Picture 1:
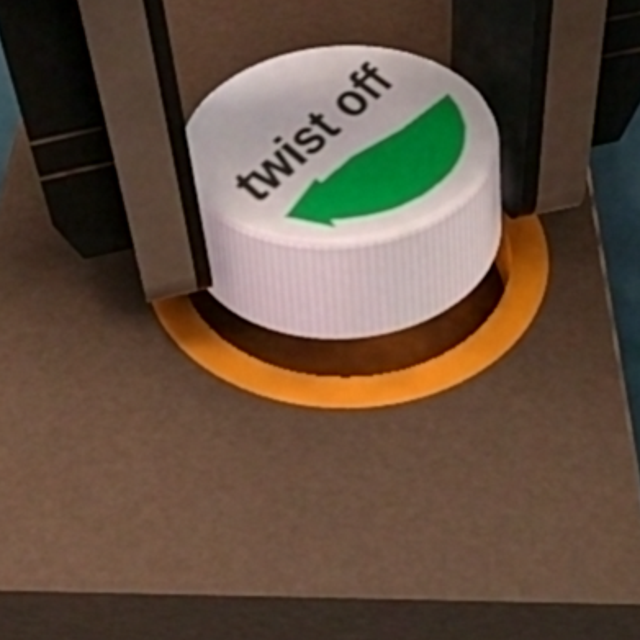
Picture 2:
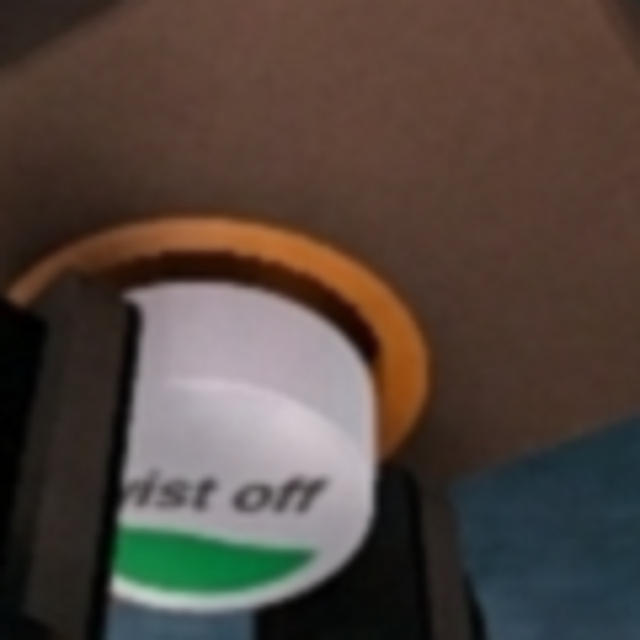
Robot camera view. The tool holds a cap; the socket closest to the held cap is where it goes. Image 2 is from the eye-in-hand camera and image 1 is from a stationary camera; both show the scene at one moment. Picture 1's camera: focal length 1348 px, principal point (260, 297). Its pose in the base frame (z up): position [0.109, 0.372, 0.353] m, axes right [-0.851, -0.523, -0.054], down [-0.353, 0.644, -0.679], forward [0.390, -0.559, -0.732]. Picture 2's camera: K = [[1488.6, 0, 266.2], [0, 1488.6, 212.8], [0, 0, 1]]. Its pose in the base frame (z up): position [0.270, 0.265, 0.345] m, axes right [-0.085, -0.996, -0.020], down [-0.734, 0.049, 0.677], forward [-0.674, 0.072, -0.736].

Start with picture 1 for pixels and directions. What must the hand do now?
Tilt the cap's tail end 2° right and 2° to the near side, pivoting on its leading end. Then slide it straight in.
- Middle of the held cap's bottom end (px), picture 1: (343, 226)
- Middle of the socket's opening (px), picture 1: (344, 249)
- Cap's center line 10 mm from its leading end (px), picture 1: (338, 153)
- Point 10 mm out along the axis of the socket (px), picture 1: (343, 181)
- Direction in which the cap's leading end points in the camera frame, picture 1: [0.09, 0.71, 0.70]
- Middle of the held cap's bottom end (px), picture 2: (203, 407)
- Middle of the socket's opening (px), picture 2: (206, 380)
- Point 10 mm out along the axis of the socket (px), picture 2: (201, 462)
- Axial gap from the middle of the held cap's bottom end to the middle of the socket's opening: 3.5 mm
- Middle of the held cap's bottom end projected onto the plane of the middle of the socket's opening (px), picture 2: (205, 380)
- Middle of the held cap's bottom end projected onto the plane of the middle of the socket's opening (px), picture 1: (343, 250)
